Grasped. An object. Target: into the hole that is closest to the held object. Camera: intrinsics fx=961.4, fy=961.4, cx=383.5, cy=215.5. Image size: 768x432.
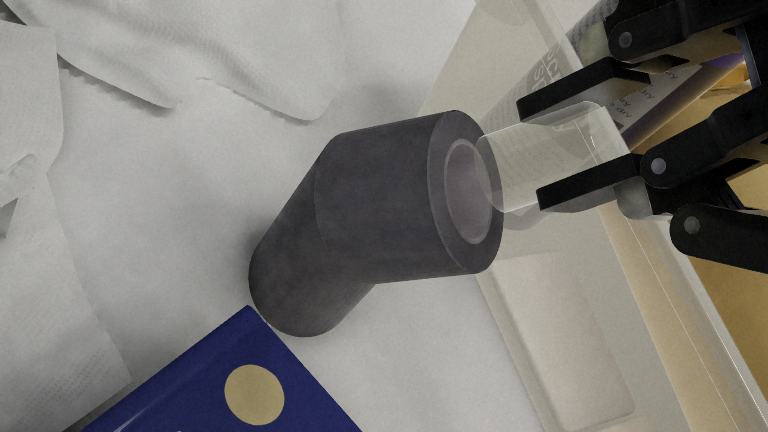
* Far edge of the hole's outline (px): (488,187)
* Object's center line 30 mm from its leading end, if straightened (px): (582,159)
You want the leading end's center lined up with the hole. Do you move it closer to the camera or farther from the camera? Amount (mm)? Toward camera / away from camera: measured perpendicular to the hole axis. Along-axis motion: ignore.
Closer, 15 mm
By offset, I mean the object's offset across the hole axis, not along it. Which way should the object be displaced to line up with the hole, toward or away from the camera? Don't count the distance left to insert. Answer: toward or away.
toward
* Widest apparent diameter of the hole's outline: 95 px
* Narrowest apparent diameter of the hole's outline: 42 px
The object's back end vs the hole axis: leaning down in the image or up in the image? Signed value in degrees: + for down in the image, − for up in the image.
-9
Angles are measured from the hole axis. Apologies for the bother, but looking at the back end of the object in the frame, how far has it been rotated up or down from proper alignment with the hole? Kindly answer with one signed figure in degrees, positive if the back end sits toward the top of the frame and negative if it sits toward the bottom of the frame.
+9°
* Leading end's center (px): (495,174)
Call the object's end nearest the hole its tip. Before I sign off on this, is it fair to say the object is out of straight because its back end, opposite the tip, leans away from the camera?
No
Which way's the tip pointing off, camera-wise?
Away from the camera.
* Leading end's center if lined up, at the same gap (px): (478,189)
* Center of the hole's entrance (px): (469,191)
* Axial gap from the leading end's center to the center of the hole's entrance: 3 mm
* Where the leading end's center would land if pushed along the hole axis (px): (486,175)
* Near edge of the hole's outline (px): (447,194)
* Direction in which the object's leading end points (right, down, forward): [-0.80, 0.27, 0.54]
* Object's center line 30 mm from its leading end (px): (578,146)
